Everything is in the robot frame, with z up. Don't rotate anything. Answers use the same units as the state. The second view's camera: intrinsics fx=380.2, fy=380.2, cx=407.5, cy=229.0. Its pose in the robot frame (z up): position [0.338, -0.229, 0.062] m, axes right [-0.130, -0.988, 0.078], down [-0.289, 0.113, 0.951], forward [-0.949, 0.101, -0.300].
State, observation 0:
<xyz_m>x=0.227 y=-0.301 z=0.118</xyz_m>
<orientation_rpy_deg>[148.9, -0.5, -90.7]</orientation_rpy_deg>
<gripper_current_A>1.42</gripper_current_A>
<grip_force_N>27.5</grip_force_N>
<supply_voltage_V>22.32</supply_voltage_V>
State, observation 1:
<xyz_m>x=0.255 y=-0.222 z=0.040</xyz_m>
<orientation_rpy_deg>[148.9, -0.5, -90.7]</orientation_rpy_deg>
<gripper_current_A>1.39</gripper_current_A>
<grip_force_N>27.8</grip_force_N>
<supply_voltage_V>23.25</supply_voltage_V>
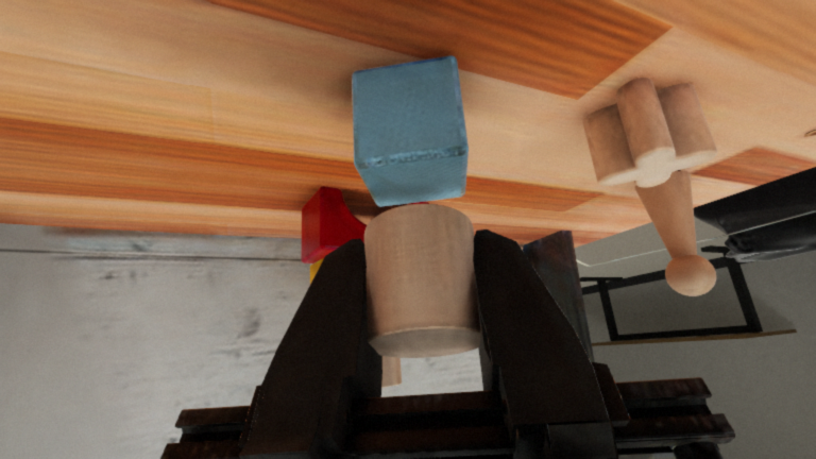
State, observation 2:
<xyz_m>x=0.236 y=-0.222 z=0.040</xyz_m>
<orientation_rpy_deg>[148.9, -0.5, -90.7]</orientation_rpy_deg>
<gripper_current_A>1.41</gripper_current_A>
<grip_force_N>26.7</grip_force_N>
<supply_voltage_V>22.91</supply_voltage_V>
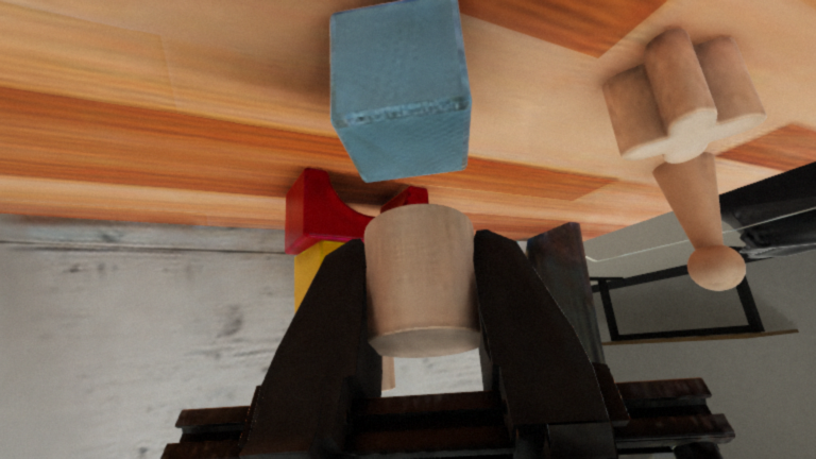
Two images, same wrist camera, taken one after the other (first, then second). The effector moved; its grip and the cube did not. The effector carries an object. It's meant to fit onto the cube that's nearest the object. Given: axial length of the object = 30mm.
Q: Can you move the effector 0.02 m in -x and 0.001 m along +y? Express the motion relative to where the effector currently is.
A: x=-0.020 y=0.001 z=0.000

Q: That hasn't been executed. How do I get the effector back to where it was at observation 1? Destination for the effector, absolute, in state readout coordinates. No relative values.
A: x=0.255 y=-0.222 z=0.040
